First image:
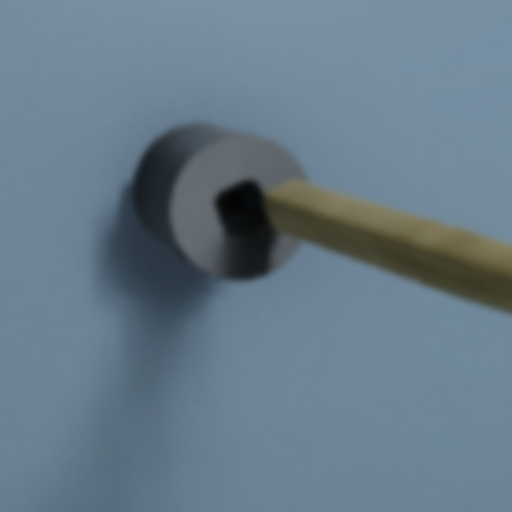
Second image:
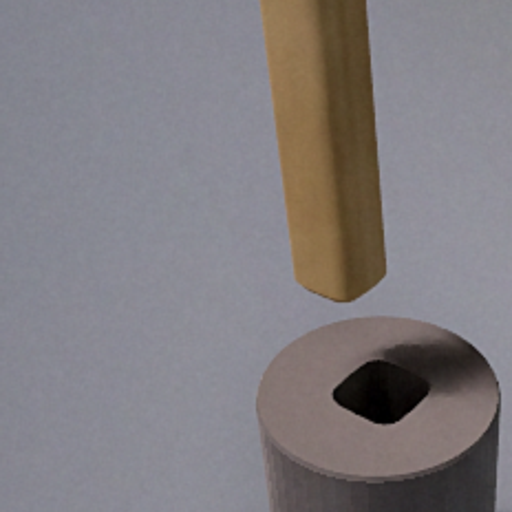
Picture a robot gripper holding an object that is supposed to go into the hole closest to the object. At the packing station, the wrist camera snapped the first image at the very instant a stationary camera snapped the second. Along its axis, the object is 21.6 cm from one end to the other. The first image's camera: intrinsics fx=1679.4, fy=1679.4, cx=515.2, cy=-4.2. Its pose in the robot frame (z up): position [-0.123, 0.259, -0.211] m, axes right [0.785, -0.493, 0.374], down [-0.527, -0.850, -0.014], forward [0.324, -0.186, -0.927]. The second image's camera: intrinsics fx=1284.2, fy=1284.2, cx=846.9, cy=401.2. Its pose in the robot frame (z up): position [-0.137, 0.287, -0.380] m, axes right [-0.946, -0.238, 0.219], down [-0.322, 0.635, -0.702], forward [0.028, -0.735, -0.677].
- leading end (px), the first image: (285, 205)
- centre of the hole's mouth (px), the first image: (242, 207)
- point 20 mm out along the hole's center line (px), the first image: (272, 221)
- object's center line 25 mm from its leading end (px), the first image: (344, 224)
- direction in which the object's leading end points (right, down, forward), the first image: [-0.46, 0.00, 0.89]
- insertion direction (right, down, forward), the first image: [-0.37, 0.01, 0.93]
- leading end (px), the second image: (341, 282)
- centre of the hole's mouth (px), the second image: (381, 391)
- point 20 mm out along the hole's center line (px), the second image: (375, 237)
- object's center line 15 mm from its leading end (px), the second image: (328, 144)
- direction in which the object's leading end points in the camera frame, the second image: [-0.16, 0.76, 0.63]
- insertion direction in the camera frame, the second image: [-0.22, 0.70, 0.68]
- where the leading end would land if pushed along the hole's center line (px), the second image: (347, 374)
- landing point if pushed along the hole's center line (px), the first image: (266, 197)
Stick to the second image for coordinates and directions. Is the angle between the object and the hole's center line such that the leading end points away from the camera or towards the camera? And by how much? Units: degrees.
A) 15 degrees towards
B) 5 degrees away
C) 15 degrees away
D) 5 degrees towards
D
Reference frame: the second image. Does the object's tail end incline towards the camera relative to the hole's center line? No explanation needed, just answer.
no
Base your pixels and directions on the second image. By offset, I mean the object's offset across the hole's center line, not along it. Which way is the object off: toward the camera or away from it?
Away from the camera, 3 mm.
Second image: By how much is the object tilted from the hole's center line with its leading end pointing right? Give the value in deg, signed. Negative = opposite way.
+2
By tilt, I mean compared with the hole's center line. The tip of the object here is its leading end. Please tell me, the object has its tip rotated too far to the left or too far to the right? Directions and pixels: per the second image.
Too far to the right.
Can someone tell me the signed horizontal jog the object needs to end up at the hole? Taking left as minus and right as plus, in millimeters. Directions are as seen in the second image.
+3 mm
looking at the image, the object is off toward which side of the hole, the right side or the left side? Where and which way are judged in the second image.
the left side
